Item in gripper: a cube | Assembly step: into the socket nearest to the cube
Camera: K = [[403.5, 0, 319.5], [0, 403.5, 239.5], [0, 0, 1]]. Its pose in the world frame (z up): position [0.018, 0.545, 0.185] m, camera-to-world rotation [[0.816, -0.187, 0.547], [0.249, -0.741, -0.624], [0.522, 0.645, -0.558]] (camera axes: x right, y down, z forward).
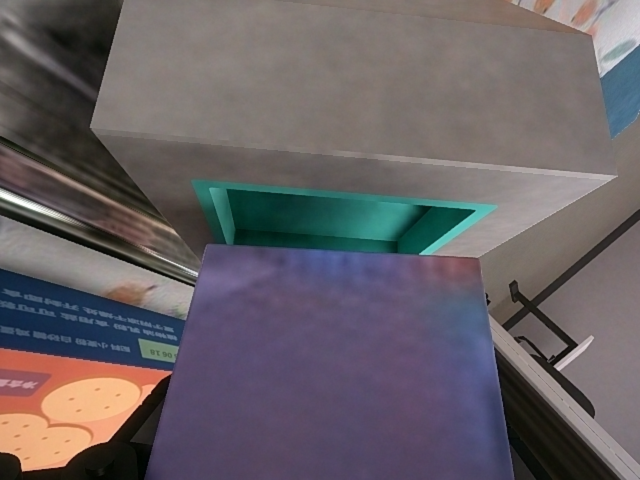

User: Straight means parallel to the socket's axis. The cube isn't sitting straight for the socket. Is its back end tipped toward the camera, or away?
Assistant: Toward
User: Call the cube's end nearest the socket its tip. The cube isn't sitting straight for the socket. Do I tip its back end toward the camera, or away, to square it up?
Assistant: Away
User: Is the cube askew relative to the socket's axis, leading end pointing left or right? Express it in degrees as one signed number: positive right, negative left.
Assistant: 0
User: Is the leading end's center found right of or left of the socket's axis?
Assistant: right
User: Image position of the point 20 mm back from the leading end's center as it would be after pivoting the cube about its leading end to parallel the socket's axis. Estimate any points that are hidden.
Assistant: (328, 367)
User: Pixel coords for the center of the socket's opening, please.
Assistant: (326, 239)
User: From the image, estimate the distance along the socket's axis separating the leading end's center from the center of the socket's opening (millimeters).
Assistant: 21.3
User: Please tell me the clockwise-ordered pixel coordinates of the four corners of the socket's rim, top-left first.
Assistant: (195, 186), (476, 209), (403, 270), (232, 258)
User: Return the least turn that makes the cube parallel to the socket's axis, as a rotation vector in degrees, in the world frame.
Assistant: [11, 3, 8]
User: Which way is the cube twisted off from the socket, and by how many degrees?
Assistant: Counterclockwise, 5°
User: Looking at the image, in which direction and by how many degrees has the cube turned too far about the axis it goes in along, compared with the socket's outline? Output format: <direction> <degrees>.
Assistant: counterclockwise 5
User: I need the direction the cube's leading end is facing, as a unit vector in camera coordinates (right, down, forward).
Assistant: [0.06, -0.85, 0.52]
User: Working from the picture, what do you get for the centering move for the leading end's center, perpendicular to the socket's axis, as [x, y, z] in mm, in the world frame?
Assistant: [-2.1, -0.9, -1.7]
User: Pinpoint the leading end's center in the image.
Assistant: (331, 302)
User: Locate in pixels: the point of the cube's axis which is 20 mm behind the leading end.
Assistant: (328, 365)
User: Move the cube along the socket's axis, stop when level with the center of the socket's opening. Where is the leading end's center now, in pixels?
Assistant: (334, 239)
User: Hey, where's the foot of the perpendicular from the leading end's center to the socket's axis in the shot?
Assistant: (322, 302)
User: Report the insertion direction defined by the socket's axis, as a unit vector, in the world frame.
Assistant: [0.39, 0.53, -0.75]
